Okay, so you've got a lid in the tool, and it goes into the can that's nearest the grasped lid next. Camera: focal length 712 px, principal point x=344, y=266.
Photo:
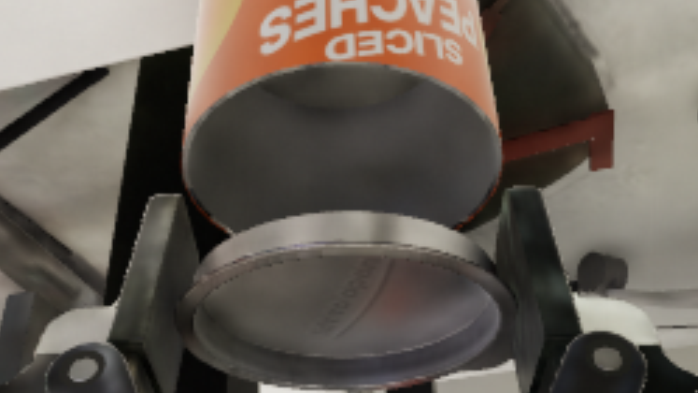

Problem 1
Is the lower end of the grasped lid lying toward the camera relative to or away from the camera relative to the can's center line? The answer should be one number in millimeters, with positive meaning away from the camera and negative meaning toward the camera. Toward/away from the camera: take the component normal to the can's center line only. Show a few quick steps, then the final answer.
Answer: Leading end at x=346, y=296, can at x=342, y=177
Gap along the axis ≈ 21.3 mm
Pushed straight in, it lands at x=344, y=209
Its miss has a component of 31.2 px away from the camera
Scale that way ≈ 2.87 px/mm
Offset = 31.2 / 2.87 = 10.9 mm
Answer: 10.9
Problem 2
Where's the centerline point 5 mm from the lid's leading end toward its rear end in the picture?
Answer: x=346, y=319
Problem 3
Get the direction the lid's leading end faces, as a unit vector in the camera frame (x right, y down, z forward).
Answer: [-0.02, -0.87, 0.50]
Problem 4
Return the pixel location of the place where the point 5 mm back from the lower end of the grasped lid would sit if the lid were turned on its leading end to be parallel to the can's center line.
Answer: x=346, y=319
